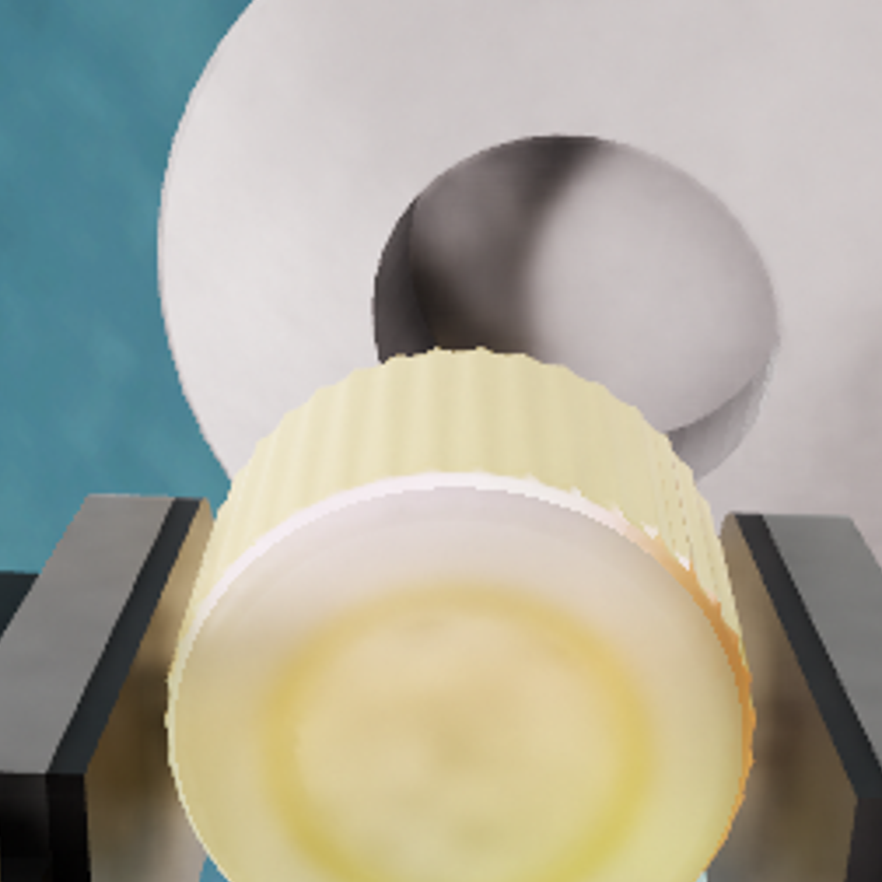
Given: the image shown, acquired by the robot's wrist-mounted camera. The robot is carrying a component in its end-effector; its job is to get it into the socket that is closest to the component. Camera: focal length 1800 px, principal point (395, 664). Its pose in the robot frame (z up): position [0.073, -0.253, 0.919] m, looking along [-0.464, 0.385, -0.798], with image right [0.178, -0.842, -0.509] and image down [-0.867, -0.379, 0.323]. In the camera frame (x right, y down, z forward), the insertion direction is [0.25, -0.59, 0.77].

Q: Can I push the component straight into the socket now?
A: Not yet. Tilt the component's back end 8 degrees left and 13 degrees away from the camera, pivoting on its leading end. Move the component 0.0017 m away from the camera. Then push it straight in.

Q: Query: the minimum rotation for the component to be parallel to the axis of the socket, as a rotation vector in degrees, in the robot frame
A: [-9, -11, -6]

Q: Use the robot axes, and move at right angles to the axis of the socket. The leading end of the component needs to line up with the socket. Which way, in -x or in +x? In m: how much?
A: -x, 0.0017 m

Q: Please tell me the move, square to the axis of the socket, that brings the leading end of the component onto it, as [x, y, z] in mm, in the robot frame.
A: [-1.7, 0.2, -0.3]

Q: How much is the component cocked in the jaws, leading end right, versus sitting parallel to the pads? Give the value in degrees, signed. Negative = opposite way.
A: +1

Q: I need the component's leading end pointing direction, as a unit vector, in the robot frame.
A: [-0.01, 0.46, -0.89]

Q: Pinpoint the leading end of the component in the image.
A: (463, 595)

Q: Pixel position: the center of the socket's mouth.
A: (570, 335)

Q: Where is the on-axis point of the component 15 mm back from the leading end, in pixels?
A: (456, 714)

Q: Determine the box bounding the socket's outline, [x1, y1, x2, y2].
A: [372, 135, 779, 511]

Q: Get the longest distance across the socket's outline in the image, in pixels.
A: 412 px

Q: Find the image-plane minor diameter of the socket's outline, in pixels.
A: 369 px

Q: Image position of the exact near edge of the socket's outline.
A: (644, 150)

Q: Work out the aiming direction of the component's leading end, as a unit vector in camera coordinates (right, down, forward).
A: [0.06, -0.45, 0.89]

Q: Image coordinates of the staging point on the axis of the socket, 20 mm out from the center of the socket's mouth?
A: (517, 466)

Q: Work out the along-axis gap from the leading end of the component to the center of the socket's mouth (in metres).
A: 0.0381 m

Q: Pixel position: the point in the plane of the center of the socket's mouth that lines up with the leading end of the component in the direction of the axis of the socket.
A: (575, 316)

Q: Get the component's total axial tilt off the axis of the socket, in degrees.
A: 15 degrees
